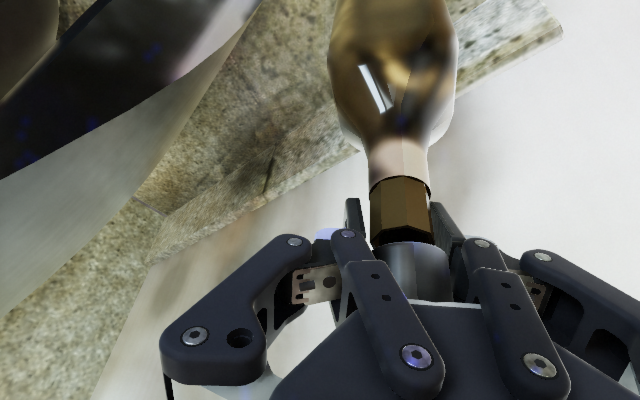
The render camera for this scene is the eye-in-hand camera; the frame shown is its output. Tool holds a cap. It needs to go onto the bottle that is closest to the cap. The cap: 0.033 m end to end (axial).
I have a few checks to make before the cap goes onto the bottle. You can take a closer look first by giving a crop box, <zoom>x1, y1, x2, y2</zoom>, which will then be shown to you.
<zoom>320, 210, 440, 330</zoom>
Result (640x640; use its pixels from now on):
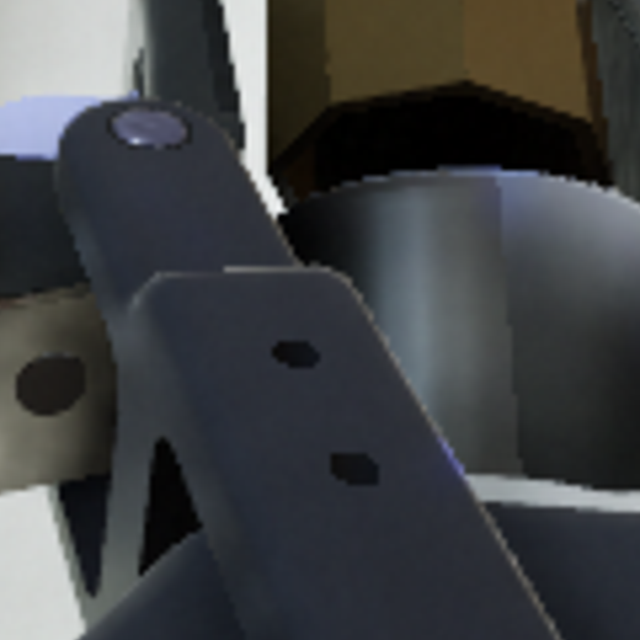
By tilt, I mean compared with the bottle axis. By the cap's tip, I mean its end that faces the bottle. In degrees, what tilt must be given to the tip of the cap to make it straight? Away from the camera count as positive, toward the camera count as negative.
+9°
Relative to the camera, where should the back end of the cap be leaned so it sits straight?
Toward the camera
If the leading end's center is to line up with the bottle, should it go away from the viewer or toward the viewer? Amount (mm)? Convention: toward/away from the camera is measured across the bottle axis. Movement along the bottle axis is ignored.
0 mm
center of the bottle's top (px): [439, 185]
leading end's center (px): [456, 252]
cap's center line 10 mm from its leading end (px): [464, 385]
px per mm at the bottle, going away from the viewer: 7.5
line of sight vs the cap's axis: 67°
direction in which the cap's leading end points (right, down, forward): [0.07, -0.85, 0.53]
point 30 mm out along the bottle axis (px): [464, 576]
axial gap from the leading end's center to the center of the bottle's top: 6 mm
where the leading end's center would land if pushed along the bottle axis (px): [451, 188]
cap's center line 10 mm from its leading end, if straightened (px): [464, 376]
